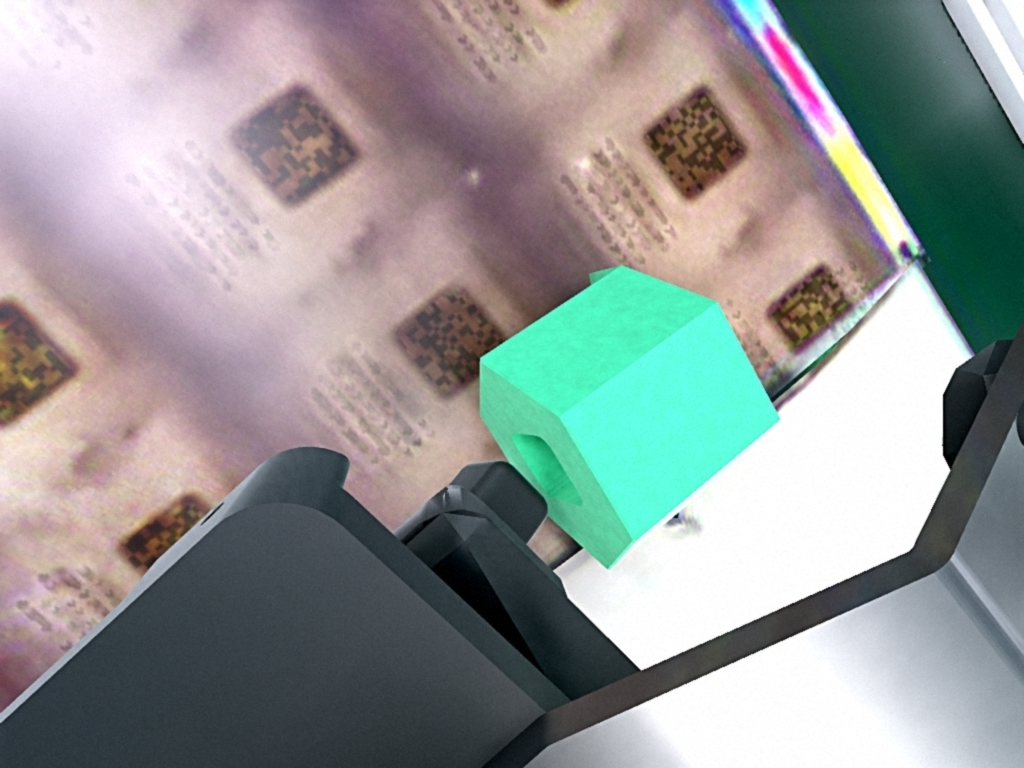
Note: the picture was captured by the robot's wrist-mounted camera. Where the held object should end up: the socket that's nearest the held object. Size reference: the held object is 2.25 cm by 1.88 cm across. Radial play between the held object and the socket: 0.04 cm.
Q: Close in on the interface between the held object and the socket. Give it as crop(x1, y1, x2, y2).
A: crop(470, 380, 660, 570)
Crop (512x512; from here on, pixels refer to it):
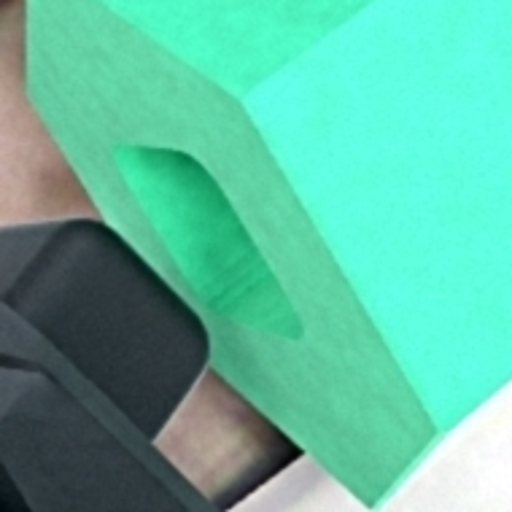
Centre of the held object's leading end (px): (111, 272)
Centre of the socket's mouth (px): (203, 238)
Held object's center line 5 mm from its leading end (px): (78, 314)
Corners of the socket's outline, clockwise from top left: (101, 142), (199, 152), (318, 347), (207, 312)
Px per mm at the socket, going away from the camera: 3.1
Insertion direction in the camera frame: [0.78, -0.54, 0.31]
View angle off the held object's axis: 71°
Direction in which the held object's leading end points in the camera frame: [0.58, -0.69, 0.44]
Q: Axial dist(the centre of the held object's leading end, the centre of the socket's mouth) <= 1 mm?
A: No
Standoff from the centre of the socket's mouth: 7.3 mm
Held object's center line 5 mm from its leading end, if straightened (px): (67, 304)
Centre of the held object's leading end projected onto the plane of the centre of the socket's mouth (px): (173, 226)
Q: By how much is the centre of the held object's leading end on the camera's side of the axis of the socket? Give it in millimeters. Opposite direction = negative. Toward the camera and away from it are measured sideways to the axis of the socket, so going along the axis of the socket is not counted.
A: -5.3
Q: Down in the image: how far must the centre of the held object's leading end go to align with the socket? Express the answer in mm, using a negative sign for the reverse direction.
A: 2.5
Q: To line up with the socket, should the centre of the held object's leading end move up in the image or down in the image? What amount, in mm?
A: Down, 2.5 mm
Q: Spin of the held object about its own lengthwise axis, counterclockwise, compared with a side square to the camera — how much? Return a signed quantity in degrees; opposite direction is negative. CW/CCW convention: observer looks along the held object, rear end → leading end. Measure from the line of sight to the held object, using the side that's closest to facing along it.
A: -21
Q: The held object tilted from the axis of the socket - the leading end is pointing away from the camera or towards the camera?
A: Away
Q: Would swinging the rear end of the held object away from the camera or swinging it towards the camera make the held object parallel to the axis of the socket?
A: Away
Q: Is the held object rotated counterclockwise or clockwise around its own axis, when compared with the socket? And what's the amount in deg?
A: 0°
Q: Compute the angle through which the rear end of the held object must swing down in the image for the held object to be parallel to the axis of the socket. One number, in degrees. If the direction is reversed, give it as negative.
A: -15
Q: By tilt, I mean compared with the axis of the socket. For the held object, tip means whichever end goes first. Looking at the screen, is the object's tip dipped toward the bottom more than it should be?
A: No
